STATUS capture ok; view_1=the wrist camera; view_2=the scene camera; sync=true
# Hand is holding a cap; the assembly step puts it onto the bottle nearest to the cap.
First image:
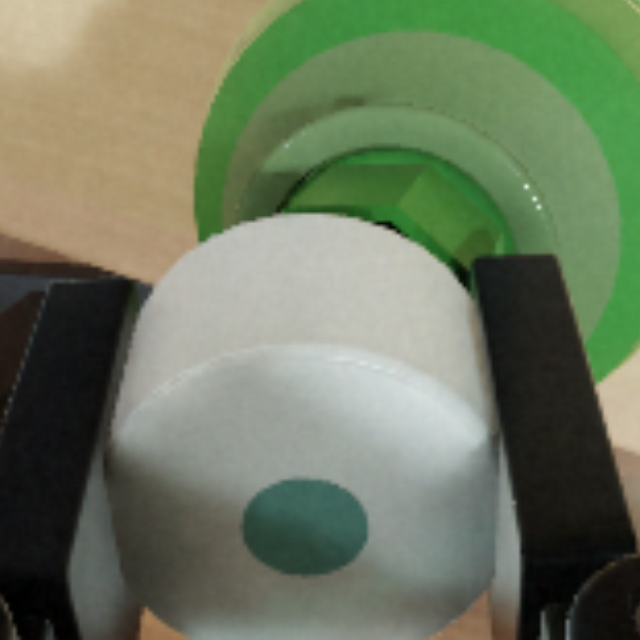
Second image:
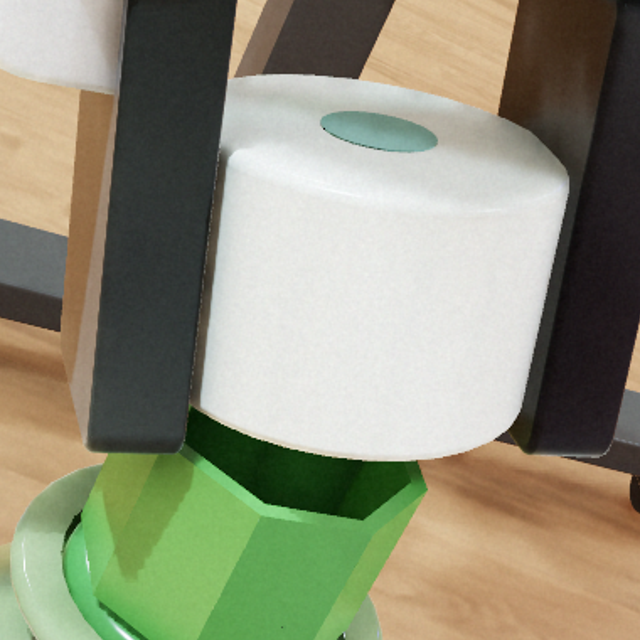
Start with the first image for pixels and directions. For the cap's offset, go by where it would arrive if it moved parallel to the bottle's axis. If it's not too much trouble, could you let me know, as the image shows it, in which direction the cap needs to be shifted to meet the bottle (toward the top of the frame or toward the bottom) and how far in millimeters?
Toward the top of the frame, 1.5 mm

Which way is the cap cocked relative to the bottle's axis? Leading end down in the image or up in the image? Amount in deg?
11° up
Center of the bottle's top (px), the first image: (351, 335)
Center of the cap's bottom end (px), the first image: (310, 370)
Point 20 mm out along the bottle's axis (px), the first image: (292, 427)
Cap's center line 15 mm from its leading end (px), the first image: (306, 480)
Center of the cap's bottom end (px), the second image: (338, 376)
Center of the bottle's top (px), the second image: (289, 427)
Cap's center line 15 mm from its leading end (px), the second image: (367, 201)
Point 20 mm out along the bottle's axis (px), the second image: (390, 229)
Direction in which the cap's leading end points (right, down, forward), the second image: [-0.18, 0.89, 0.43]
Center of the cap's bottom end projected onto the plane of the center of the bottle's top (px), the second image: (313, 422)
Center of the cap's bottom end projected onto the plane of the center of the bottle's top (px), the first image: (324, 349)

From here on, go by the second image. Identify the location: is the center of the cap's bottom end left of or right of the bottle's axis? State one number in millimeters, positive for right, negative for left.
1.6

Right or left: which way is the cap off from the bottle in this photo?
It's off to the right.
